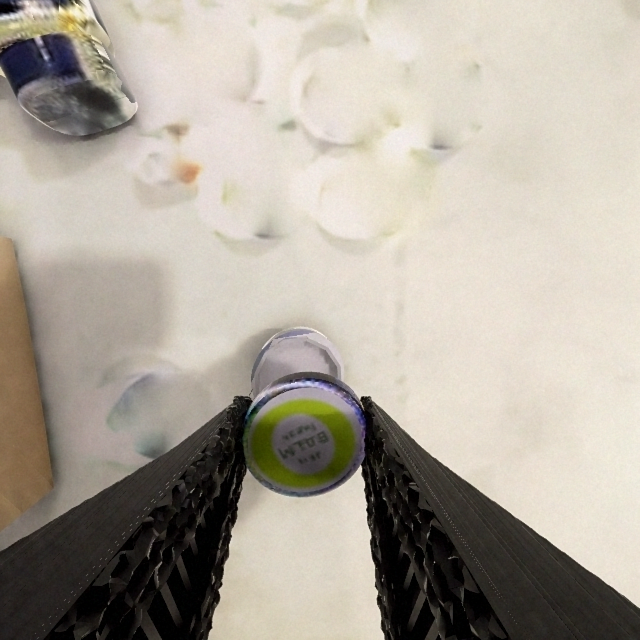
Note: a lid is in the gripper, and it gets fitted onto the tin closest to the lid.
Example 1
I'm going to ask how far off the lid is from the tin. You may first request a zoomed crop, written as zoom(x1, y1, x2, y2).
zoom(210, 310, 430, 530)
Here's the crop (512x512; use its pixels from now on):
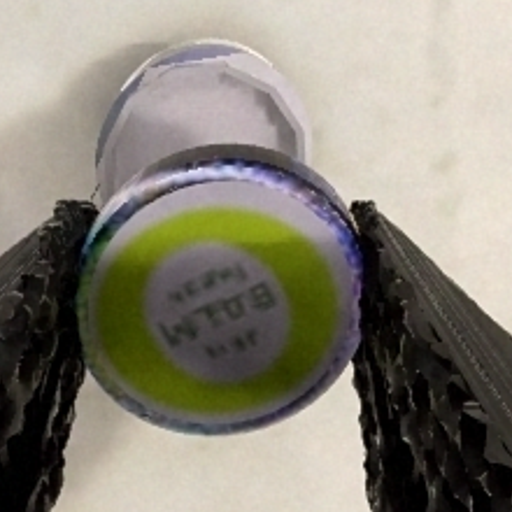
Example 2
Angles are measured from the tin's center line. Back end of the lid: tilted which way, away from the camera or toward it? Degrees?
Away from the camera, 4.8°
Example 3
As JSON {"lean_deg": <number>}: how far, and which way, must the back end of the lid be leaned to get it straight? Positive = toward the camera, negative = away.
{"lean_deg": 4.8}
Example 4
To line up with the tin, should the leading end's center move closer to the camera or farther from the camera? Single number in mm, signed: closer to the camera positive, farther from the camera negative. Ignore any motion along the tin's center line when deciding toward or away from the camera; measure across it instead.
11.1
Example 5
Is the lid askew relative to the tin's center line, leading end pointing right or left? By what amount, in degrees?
6.4° right
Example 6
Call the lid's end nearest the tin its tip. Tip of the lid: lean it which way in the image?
Left
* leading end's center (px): [221, 278]
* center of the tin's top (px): [206, 165]
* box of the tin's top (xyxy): [103, 65, 306, 263]
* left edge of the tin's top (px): [102, 182]
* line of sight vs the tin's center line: 17.2°
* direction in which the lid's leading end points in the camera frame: [-0.02, -0.17, 0.99]
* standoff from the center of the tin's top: 18.6 mm
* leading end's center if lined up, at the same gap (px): [212, 204]
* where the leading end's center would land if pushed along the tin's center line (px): [214, 227]
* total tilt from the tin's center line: 8.0°
